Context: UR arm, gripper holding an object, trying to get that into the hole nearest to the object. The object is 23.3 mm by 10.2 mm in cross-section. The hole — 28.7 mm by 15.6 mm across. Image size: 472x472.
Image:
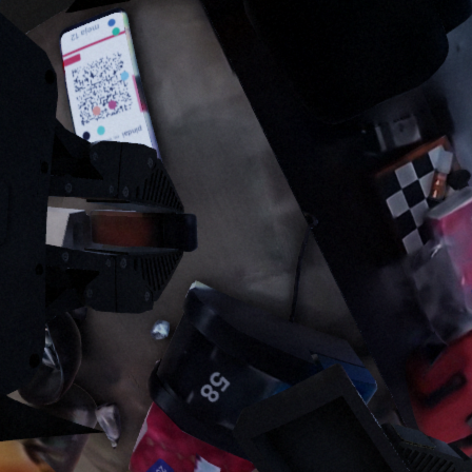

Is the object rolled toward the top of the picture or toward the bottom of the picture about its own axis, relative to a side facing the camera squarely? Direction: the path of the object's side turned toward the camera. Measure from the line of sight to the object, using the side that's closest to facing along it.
down

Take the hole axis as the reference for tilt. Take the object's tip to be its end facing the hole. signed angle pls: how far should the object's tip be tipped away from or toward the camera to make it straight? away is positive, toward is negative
-21°

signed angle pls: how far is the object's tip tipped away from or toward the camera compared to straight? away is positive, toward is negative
+21°

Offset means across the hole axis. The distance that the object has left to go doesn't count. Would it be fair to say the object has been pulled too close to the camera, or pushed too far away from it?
pushed

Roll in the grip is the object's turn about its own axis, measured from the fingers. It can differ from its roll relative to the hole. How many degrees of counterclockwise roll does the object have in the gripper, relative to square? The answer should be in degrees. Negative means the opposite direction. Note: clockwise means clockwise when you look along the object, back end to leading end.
8

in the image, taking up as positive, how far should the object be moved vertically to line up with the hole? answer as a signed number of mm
-12.9 mm

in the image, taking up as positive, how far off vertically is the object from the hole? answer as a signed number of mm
+12.9 mm
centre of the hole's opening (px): (78, 243)
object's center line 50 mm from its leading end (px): (150, 230)
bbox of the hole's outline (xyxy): [72, 221, 83, 266]
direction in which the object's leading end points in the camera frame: [-0.97, 0.05, 0.23]
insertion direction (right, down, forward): [-0.99, -0.04, -0.12]
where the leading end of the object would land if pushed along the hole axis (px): (88, 225)
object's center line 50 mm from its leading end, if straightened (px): (161, 231)
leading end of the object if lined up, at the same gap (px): (84, 244)
